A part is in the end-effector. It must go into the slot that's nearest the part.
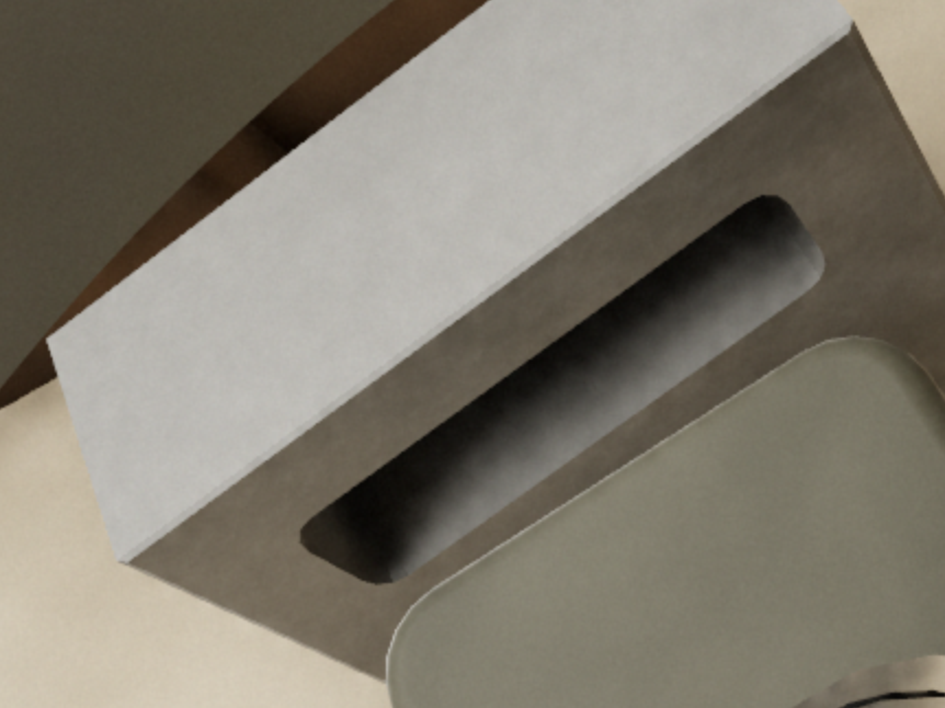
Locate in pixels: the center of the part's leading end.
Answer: [633, 487]

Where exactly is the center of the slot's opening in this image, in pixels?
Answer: [565, 401]

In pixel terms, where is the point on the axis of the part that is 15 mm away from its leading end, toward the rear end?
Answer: [708, 624]

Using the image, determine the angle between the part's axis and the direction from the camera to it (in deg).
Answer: 62

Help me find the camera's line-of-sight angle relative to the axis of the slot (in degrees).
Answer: 53

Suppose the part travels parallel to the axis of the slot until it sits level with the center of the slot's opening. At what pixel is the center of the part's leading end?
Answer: [560, 352]

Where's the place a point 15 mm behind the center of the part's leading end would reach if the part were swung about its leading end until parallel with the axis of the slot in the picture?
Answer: [704, 618]

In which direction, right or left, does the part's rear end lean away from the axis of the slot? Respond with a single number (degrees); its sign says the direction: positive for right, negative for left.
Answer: 0

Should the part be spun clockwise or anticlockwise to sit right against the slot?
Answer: anticlockwise

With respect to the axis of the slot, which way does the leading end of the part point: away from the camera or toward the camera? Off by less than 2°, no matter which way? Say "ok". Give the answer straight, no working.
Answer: toward

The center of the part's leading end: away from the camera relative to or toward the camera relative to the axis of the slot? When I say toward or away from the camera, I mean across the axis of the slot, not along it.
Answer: toward

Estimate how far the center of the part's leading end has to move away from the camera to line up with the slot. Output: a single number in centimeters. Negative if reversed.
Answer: 0.71
